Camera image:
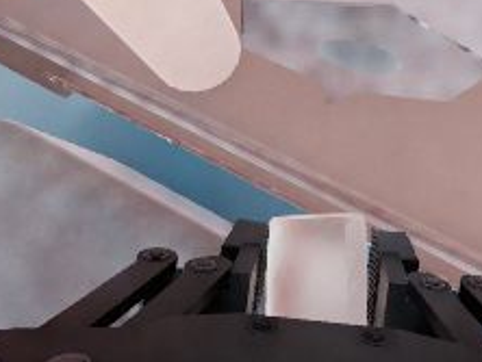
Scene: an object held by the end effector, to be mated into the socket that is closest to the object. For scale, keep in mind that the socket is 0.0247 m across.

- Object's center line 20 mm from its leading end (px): (317, 307)
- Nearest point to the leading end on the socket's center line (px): (322, 217)
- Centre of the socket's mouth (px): (358, 58)
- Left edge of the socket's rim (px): (314, 48)
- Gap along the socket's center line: 41.9 mm
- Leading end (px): (316, 216)
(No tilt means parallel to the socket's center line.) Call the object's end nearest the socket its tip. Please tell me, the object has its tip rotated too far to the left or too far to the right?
Too far to the left.
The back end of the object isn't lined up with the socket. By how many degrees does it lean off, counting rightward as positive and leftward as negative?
+14°
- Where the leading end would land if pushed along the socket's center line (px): (352, 59)
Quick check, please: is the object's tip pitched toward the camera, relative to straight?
Yes
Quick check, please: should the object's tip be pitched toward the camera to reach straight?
No
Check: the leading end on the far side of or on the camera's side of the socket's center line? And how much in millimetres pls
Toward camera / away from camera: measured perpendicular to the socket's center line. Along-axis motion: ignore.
Far side, 2.3 mm
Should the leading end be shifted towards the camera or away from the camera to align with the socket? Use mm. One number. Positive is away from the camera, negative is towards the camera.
-2.3
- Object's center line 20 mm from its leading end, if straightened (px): (296, 306)
